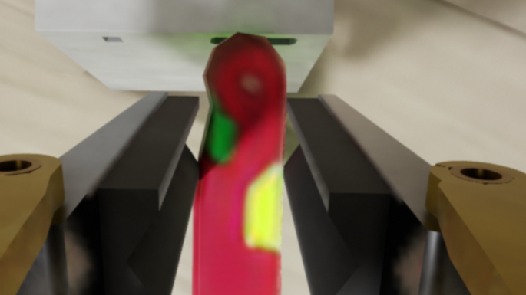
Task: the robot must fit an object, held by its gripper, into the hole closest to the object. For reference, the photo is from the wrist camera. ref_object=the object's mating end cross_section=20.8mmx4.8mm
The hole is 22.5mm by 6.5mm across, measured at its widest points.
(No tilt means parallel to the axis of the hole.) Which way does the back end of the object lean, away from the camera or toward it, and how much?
Away from the camera, 13 degrees.
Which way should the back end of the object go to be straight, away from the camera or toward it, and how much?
Toward the camera, 13 degrees.
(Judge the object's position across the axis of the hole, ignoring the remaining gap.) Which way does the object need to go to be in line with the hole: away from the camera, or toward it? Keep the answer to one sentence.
It needs to go away from the camera.
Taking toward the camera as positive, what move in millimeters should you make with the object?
-10.0 mm
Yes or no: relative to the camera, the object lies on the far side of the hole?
No
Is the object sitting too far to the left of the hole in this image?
Yes
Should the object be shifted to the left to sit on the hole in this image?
No
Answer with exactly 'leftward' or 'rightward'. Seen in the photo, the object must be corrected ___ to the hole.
rightward
